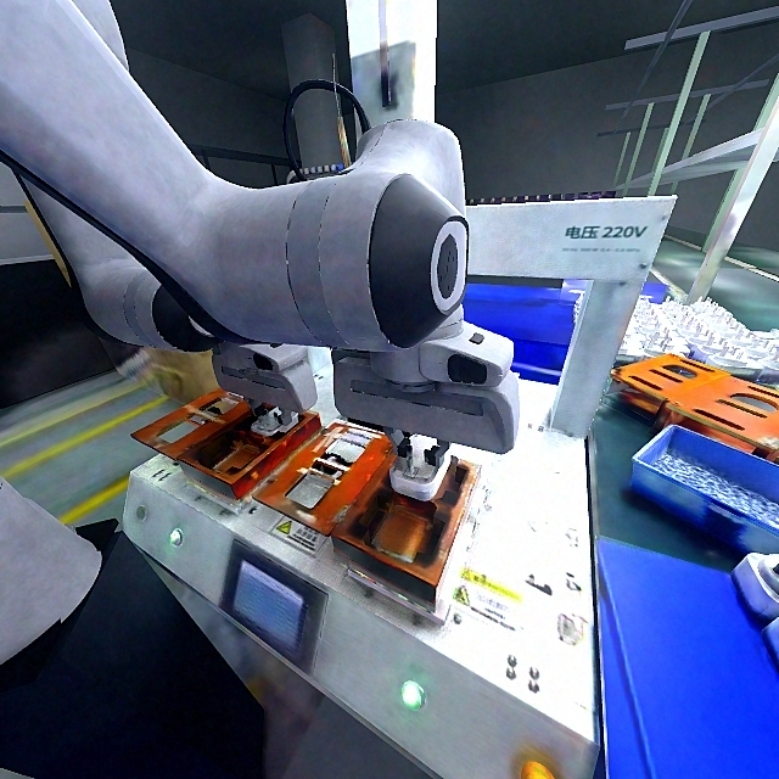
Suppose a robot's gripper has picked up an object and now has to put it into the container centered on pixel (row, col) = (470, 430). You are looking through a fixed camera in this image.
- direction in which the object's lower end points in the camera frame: [0.11, 0.84, 0.53]
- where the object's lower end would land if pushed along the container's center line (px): (421, 491)

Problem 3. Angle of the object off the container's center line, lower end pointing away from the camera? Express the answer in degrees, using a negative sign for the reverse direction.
1.8
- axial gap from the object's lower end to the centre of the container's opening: 31 mm
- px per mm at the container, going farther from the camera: 0.5
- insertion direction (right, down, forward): [0.04, 0.86, 0.51]
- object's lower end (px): (422, 473)

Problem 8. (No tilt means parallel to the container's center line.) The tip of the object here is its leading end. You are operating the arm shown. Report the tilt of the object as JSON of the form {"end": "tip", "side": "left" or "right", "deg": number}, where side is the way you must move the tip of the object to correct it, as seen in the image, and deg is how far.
{"end": "tip", "side": "left", "deg": 3.7}

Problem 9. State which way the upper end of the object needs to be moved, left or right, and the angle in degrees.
Right, 3.7 degrees
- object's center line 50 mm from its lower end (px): (419, 443)

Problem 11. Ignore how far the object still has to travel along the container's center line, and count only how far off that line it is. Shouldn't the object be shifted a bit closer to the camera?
No

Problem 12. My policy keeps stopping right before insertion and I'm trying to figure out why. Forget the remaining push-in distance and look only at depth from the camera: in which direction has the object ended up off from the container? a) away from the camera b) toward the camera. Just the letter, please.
b
